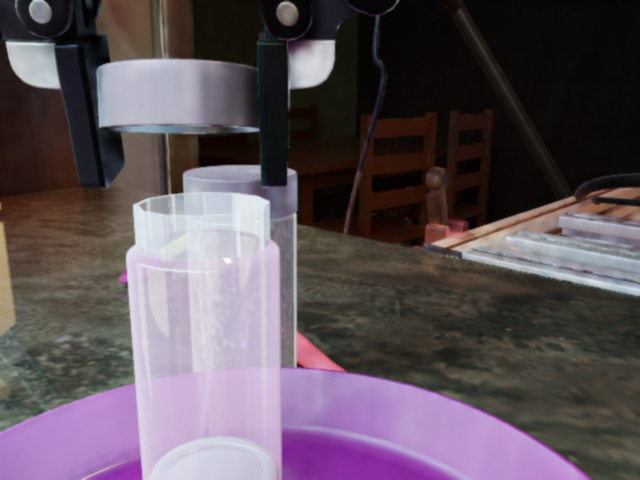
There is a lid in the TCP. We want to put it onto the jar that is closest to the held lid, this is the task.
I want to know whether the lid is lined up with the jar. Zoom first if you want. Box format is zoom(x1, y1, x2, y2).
zoom(90, 0, 400, 310)
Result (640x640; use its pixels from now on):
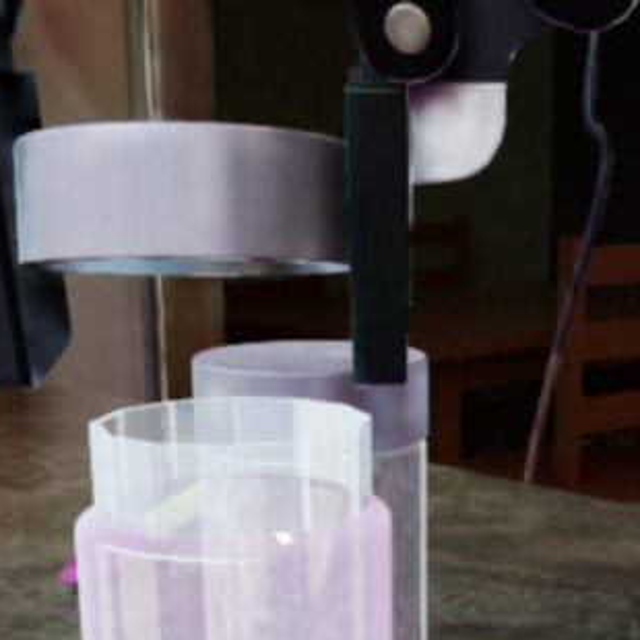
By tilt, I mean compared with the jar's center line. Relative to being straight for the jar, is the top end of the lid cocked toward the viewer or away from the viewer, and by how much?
Away from the viewer, 6.6°
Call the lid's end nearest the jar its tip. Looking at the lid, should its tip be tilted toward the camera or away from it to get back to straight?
away
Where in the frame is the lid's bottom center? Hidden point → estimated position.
(196, 268)
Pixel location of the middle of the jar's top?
(232, 419)
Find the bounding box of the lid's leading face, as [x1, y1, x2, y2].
[20, 258, 362, 275]
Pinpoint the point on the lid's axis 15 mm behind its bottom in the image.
(192, 148)
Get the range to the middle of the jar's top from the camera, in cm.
16.9 cm
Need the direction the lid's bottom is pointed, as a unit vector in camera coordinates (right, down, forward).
[0.00, 0.99, 0.13]
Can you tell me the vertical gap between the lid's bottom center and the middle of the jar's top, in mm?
20 mm
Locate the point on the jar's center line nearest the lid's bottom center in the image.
(226, 267)
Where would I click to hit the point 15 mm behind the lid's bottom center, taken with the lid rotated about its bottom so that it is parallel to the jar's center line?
(190, 147)
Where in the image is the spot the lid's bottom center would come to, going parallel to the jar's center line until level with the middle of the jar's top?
(203, 421)
